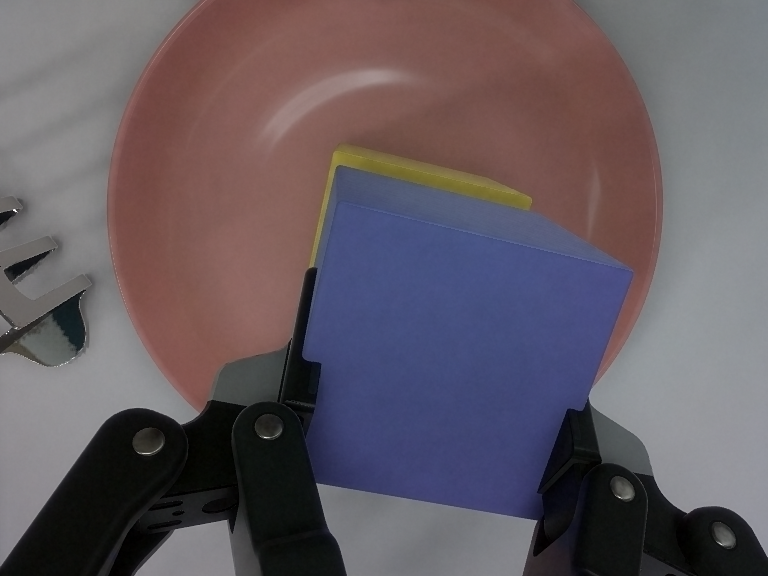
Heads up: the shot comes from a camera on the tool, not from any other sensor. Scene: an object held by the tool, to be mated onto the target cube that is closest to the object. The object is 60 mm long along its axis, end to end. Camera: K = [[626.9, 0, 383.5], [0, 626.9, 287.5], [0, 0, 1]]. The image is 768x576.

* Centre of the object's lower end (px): (413,287)
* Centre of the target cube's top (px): (410,274)
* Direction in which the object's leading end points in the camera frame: [-0.07, -0.30, 0.95]
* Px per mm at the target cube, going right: 3.4
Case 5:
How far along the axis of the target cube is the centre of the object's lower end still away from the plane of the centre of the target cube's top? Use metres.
Unclear when looking along the axis: roughly 0.000 to 0.018 m. A side view would settle it.
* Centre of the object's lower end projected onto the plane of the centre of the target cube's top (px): (412,283)
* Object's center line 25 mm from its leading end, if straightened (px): (423,313)
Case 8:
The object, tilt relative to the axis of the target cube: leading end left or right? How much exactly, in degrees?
1° left
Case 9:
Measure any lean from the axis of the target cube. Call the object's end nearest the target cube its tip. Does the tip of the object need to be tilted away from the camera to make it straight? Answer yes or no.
yes
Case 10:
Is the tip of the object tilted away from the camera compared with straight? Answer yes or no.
no
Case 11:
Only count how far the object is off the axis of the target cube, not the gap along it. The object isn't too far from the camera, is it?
Yes, it is.
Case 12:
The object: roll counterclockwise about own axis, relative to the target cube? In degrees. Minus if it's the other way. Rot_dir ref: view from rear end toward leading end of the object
-1
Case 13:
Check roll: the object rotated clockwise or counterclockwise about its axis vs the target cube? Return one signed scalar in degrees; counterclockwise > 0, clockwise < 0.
-1
